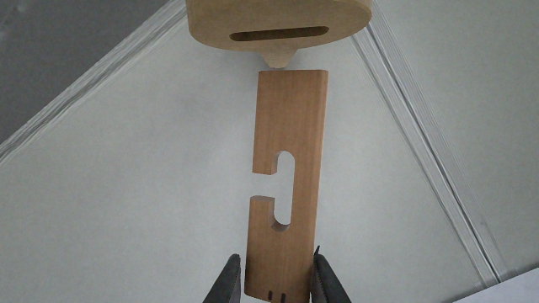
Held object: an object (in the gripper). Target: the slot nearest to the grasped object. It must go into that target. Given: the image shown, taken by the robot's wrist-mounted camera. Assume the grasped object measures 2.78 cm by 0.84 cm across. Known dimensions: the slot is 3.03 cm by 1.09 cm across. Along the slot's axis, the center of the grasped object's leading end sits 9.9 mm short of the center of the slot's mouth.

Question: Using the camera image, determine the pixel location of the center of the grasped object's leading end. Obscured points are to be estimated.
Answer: (292, 73)

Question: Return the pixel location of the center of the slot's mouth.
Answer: (278, 34)

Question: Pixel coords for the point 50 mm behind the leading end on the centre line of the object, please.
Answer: (283, 198)

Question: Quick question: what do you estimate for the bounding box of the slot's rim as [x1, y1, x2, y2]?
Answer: [229, 26, 329, 41]

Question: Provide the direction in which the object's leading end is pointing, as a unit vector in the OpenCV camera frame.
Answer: [0.07, -1.00, -0.06]

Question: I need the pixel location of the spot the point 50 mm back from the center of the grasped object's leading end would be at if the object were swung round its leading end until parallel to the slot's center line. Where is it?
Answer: (296, 191)

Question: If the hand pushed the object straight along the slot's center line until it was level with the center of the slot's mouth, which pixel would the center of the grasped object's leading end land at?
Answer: (291, 46)

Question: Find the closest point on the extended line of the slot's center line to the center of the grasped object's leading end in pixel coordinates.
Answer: (280, 68)

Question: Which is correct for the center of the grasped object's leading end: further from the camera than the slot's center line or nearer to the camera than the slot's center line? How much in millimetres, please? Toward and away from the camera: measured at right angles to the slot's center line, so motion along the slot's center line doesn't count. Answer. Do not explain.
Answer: Further, 18 mm

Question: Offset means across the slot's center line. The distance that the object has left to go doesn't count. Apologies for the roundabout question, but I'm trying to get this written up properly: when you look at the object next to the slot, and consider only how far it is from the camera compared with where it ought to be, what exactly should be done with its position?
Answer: Move it closer to the camera

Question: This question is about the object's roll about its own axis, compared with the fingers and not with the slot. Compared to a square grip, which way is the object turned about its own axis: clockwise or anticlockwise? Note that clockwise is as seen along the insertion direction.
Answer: Anticlockwise

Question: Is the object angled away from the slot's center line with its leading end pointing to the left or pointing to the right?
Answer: Right

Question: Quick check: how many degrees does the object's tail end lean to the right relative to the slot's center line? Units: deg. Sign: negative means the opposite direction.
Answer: -7

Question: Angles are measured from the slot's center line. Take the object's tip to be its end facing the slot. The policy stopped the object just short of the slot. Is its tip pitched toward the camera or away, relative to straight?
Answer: Its tip is pitched away from the camera.

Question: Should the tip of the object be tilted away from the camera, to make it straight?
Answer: No

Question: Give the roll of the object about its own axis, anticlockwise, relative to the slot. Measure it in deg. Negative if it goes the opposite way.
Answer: 16
